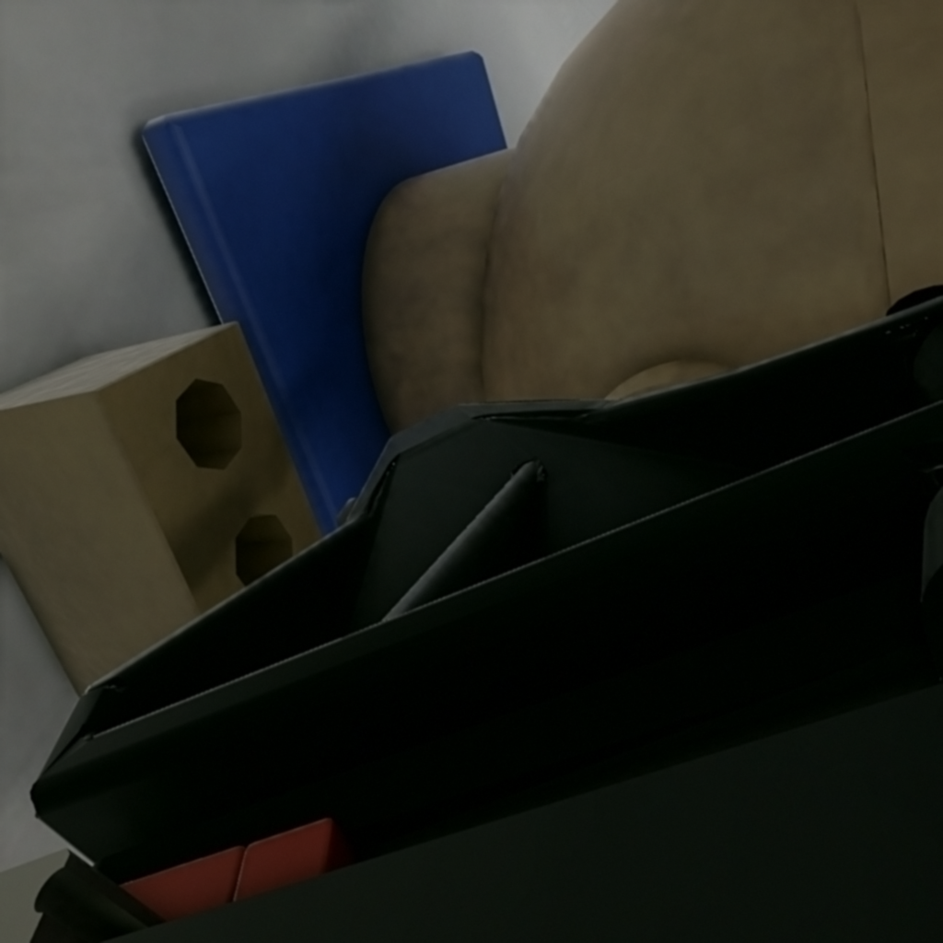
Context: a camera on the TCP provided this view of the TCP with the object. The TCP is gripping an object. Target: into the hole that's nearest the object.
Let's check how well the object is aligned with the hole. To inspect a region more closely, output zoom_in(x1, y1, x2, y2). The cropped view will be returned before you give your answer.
zoom_in(150, 400, 400, 650)
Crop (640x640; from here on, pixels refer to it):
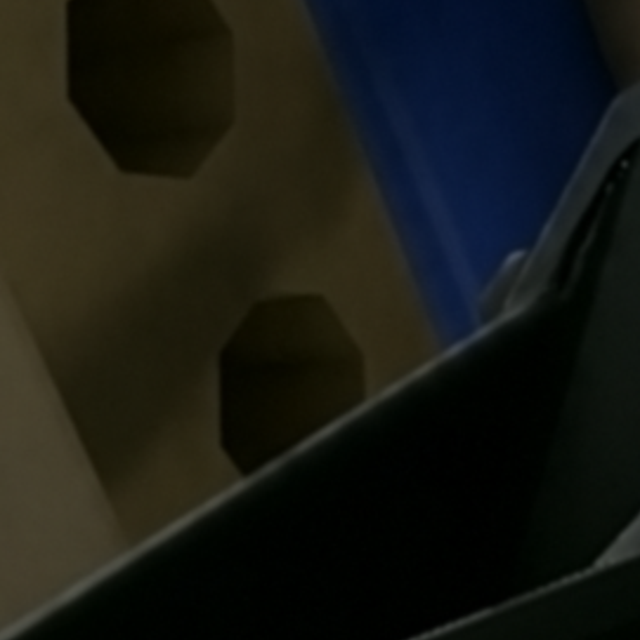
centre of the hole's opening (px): (295, 399)
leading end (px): (488, 314)
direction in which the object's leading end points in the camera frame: [-0.83, 0.27, 0.48]
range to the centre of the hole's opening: 14.1 cm
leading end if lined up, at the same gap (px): (450, 388)
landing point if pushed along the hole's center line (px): (335, 327)

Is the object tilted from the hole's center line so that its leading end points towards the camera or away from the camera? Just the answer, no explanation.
away

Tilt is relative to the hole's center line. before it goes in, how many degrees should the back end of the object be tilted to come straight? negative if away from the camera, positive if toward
-2°

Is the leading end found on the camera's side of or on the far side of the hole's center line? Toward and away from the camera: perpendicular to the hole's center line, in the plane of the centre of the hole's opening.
far side

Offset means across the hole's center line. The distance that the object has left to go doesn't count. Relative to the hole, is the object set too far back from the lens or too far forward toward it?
Too far back from the lens, 4.1 mm.

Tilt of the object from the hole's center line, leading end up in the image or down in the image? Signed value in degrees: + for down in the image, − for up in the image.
+10

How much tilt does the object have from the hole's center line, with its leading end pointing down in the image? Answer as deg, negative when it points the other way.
+10
